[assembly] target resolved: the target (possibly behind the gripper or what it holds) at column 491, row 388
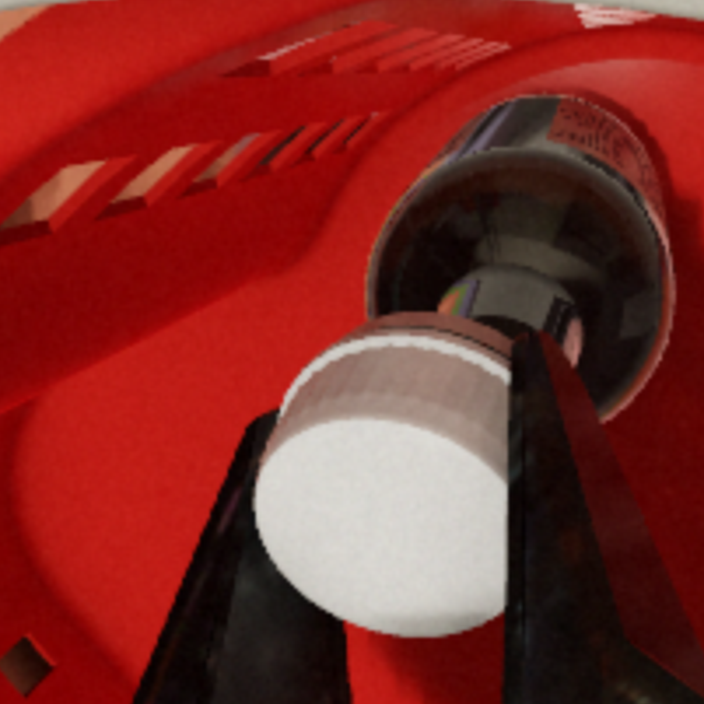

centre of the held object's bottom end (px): (437, 422)
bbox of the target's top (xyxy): [413, 314, 570, 458]
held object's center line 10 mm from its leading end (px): (407, 494)
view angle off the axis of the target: 22°
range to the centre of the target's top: 11.2 cm
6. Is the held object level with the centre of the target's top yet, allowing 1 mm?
no
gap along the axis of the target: 14 mm
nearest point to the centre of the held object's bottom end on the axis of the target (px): (474, 448)
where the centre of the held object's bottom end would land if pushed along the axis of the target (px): (459, 365)
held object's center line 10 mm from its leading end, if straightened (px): (417, 473)
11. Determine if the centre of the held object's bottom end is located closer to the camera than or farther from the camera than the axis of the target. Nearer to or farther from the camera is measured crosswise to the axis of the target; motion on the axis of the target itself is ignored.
closer
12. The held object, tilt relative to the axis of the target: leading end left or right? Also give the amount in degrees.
1° right
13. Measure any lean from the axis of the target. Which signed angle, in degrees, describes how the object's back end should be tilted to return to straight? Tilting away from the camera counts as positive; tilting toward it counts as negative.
-12°
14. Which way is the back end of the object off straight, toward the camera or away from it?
Away from the camera, by 12°.
